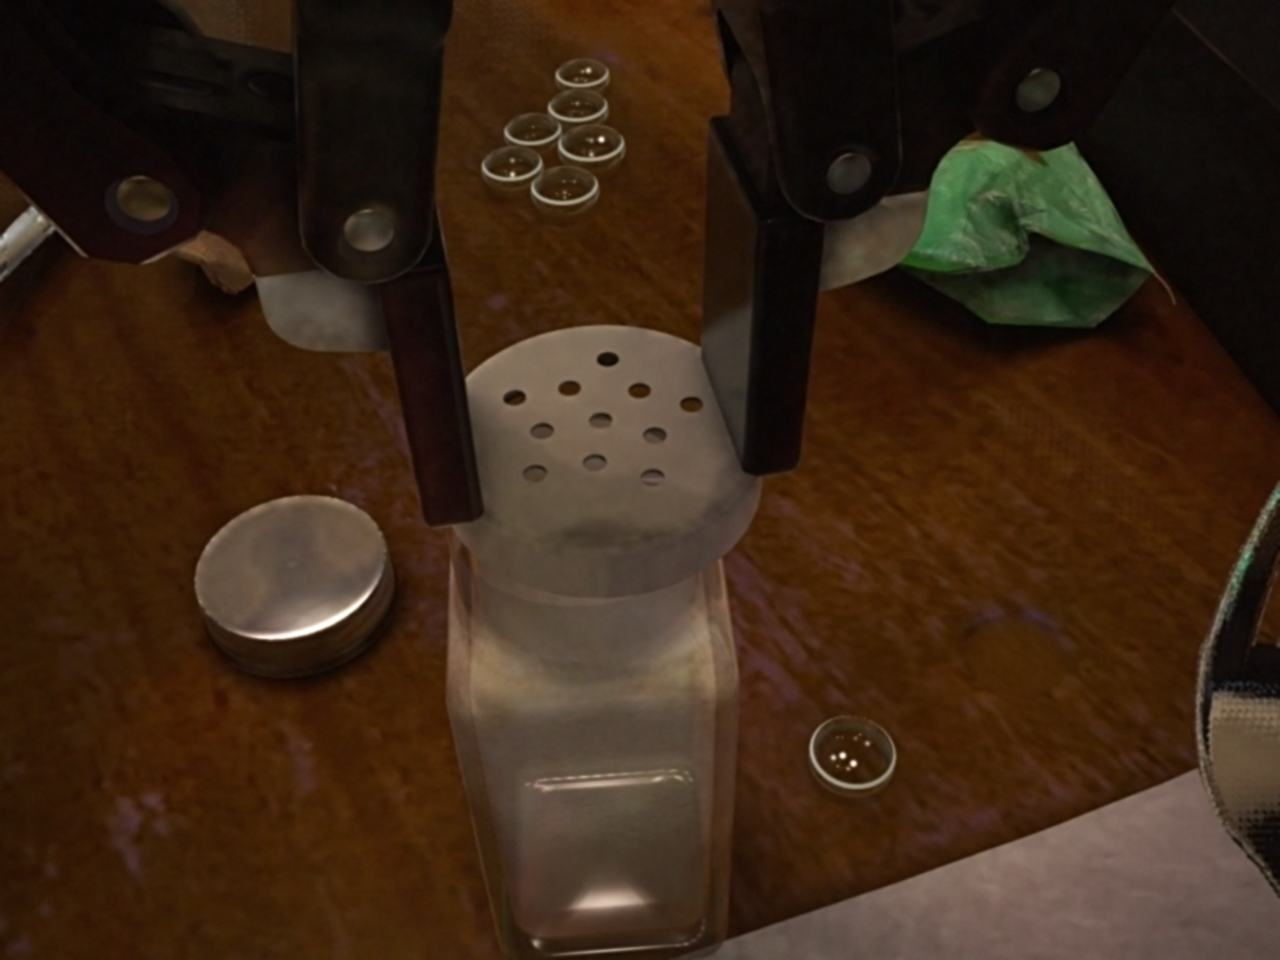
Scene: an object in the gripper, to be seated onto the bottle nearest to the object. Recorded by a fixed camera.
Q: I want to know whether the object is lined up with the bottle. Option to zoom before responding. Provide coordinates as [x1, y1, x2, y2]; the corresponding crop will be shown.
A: [270, 260, 850, 840]
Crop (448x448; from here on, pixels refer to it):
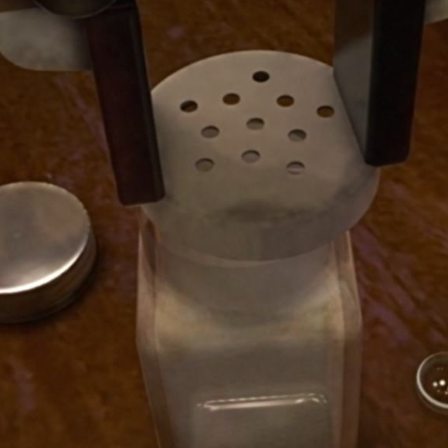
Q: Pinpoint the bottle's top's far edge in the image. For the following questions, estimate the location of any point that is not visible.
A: [235, 112]
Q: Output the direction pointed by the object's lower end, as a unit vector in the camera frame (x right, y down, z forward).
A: [0.01, 0.70, 0.71]
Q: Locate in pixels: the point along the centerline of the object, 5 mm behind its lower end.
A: [255, 145]
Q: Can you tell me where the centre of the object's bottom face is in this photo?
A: [256, 167]
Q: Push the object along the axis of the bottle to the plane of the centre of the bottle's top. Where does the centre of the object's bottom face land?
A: [259, 213]
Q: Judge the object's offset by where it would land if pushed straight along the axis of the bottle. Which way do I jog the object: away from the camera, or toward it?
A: away
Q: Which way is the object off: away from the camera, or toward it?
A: toward
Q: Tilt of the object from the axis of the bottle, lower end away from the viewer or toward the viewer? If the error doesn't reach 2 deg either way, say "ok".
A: ok
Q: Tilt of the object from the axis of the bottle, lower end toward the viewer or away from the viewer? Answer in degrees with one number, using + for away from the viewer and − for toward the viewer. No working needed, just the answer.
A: 0
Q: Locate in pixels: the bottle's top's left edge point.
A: [132, 192]
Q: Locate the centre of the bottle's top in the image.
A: [239, 184]
